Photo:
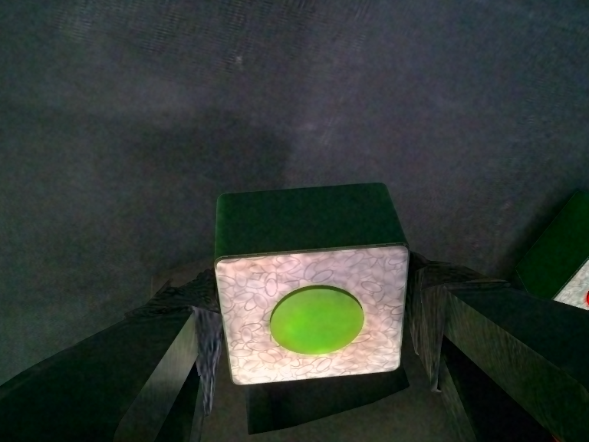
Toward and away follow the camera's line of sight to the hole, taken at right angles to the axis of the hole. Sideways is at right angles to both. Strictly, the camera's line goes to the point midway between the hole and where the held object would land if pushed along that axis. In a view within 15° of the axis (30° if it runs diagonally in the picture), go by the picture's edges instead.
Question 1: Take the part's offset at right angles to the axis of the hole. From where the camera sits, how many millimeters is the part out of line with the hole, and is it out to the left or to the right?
1.2 mm, to the right

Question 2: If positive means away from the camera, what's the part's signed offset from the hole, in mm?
-2.1 mm

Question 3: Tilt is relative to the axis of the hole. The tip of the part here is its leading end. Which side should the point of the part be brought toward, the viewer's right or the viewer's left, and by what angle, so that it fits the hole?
The viewer's right, 17.1°

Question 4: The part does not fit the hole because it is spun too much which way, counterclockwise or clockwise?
clockwise

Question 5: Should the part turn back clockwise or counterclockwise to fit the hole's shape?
counterclockwise
